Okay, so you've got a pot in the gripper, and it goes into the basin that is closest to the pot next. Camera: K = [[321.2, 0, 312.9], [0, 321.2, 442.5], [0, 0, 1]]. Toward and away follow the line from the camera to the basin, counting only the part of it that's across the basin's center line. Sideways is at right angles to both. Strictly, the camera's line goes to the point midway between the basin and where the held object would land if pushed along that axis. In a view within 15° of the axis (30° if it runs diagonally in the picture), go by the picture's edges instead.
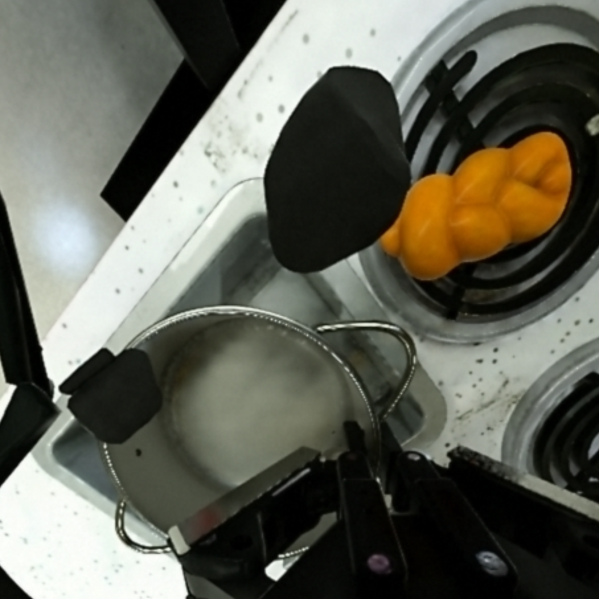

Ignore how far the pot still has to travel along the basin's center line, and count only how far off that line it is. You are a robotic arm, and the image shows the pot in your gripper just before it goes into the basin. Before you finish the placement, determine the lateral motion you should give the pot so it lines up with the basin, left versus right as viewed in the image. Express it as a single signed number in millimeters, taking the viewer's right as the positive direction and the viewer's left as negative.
-10.0 mm
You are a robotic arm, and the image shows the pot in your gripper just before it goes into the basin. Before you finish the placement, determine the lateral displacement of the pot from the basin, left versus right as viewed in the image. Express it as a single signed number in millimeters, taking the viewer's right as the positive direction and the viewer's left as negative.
+10.0 mm
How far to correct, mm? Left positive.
10.0 mm
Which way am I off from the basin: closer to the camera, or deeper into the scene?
Closer to the camera.
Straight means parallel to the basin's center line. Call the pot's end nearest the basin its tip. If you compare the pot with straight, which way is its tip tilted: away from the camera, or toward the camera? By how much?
Away from the camera, 4 degrees
